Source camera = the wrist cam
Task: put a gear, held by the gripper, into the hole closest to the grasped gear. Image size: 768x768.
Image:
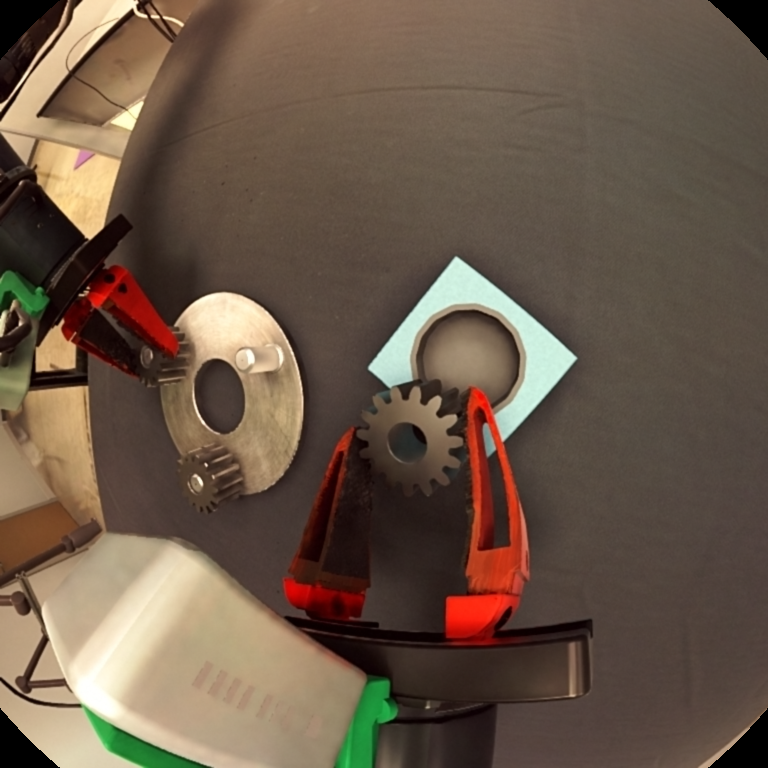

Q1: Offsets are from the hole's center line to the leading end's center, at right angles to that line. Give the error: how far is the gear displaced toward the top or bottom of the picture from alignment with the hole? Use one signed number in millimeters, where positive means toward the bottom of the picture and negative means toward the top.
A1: +27.8 mm
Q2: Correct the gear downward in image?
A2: No
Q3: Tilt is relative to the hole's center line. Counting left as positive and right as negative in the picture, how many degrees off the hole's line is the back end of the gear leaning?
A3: 8°
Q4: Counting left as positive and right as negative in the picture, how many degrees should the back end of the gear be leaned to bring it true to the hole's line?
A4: -8°
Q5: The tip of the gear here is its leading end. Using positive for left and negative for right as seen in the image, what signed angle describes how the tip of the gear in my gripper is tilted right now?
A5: -8°
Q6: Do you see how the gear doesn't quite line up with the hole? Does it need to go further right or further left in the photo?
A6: It needs to go further right.
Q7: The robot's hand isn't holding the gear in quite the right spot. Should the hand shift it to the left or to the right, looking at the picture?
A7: It should shift it to the right.
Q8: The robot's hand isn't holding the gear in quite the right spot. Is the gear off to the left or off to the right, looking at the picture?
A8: It's off to the left.
